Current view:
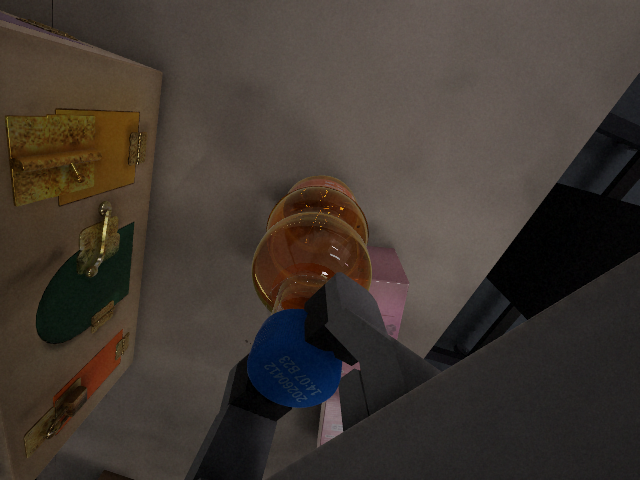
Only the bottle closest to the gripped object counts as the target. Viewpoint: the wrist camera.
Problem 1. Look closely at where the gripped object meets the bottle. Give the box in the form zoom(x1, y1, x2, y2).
zoom(230, 220, 410, 400)
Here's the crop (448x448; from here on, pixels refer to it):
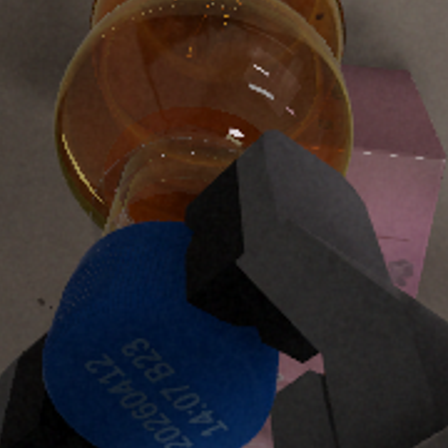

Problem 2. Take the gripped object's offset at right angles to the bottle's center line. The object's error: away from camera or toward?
Toward the camera.

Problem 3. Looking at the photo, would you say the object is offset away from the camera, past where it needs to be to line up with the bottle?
No

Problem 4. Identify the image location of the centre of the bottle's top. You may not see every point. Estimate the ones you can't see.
(187, 238)

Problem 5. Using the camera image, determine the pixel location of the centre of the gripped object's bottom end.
(175, 303)

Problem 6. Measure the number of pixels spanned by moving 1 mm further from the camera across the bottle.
5.2

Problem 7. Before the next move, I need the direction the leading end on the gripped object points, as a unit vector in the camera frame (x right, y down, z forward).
[0.11, -0.39, 0.91]

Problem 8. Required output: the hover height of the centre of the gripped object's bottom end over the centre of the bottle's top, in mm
15.9 mm

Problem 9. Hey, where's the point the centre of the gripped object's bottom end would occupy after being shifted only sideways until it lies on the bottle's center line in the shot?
(175, 314)

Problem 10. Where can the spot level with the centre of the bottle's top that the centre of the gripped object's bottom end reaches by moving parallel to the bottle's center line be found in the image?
(186, 228)
